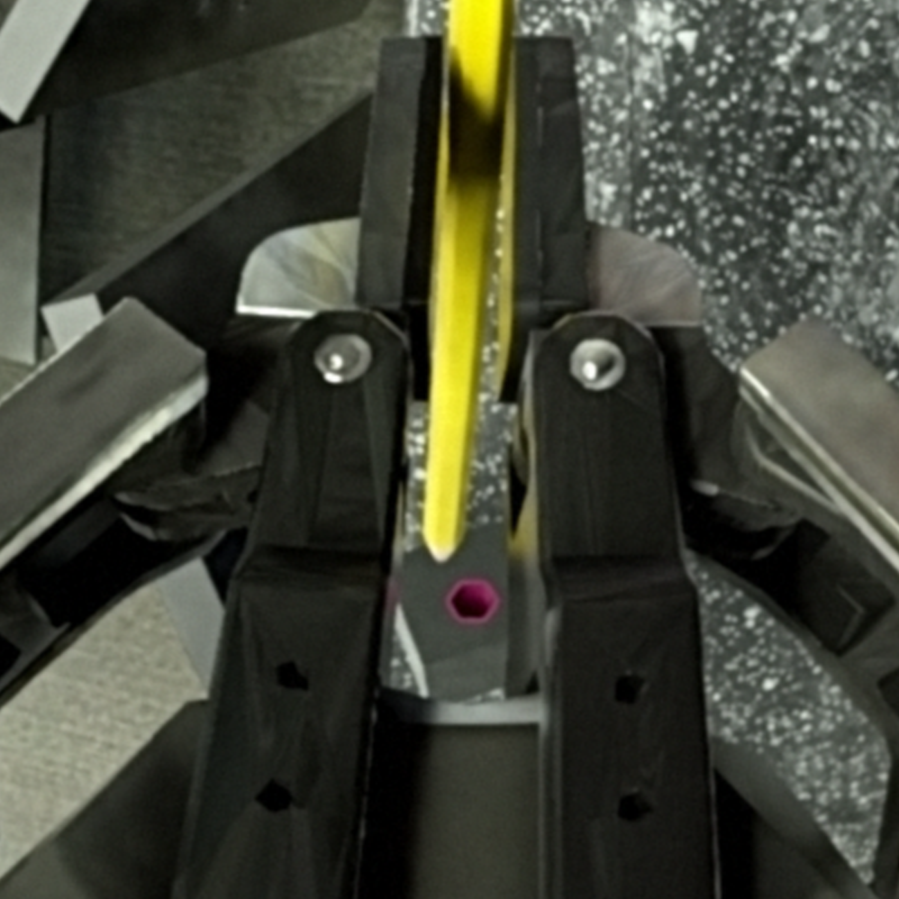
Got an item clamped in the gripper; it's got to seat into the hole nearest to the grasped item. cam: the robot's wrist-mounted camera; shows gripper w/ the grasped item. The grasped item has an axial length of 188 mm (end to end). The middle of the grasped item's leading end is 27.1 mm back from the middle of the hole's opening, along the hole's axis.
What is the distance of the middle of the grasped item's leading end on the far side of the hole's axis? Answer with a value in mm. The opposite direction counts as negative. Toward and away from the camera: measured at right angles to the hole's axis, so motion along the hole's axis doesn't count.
-4
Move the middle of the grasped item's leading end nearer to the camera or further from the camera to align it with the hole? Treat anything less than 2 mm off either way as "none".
Further
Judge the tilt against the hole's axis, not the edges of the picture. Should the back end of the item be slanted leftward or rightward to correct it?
It should be slanted leftward.
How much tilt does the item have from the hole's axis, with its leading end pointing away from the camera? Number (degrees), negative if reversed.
1
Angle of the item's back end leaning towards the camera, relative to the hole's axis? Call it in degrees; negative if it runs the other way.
1
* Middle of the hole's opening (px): (472, 601)
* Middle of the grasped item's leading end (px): (440, 563)
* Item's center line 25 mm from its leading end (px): (446, 501)
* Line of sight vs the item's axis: 27 degrees
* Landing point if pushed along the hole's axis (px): (446, 619)
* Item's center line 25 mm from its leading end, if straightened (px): (434, 500)
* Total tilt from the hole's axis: 5 degrees
